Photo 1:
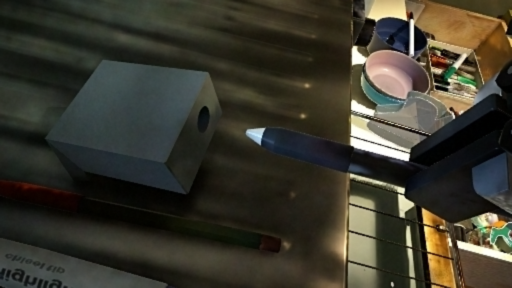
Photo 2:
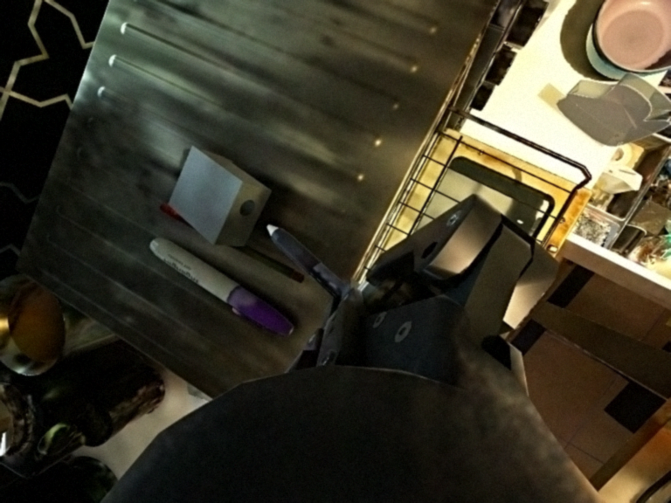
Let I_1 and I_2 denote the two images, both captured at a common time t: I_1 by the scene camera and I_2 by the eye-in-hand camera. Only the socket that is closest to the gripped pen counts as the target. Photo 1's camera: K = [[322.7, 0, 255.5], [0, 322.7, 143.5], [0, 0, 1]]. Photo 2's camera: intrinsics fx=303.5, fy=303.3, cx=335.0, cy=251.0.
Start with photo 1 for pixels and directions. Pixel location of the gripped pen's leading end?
(246, 132)
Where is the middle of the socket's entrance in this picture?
(203, 119)
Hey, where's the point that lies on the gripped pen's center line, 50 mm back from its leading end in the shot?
(366, 164)
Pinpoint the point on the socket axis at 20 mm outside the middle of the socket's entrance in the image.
(246, 126)
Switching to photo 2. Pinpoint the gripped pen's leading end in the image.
(268, 226)
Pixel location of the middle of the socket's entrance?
(247, 208)
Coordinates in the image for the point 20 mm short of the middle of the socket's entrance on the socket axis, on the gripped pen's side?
(267, 223)
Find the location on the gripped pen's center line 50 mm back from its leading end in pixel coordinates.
(323, 275)
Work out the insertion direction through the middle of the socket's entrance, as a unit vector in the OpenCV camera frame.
[-0.75, -0.54, 0.38]
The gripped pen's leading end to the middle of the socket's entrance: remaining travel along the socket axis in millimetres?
20.1 mm
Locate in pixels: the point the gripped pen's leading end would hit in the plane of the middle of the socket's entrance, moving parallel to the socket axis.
(248, 210)
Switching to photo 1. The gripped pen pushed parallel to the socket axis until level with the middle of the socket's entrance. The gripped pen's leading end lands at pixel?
(203, 125)
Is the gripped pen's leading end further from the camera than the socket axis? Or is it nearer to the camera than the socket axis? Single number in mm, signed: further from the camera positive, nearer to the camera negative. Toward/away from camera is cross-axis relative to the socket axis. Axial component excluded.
+0.6
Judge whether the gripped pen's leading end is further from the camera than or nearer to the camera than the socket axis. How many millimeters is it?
Further, 0.6 mm
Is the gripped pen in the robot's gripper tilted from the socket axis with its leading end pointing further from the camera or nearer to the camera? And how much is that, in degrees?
Further, 1.0°
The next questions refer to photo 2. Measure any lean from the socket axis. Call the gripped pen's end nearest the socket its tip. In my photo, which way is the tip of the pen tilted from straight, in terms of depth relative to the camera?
Toward the camera
